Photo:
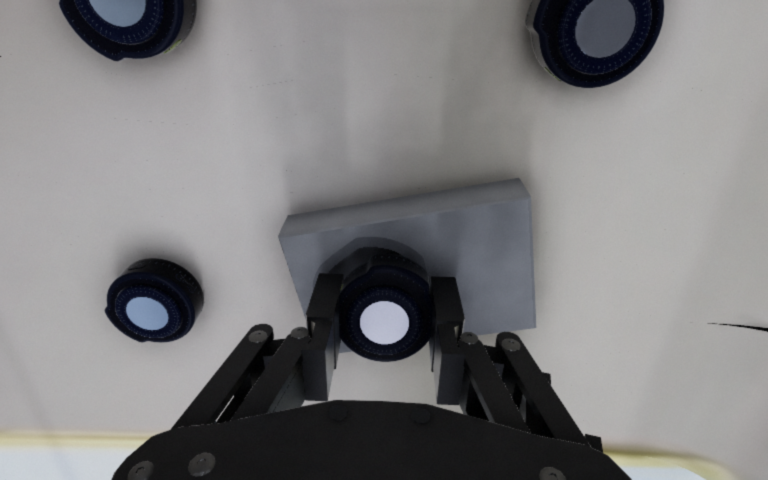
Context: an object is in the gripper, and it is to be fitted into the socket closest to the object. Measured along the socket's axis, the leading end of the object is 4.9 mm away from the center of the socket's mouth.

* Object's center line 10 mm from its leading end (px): [385, 316]
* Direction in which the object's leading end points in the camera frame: [0.03, -0.34, 0.94]
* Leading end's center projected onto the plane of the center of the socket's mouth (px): [386, 291]
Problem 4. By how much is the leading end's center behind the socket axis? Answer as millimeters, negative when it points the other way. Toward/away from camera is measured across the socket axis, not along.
-0.6
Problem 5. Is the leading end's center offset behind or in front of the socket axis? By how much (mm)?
In front, 0.6 mm
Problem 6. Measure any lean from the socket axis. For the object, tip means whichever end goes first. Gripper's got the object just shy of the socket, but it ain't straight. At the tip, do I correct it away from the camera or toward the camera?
Toward
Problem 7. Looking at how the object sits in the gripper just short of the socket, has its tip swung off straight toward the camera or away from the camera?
Its tip has swung 9° away from the camera.
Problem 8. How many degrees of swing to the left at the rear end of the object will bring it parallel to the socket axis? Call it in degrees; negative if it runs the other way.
-1
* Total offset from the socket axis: 4.3 mm
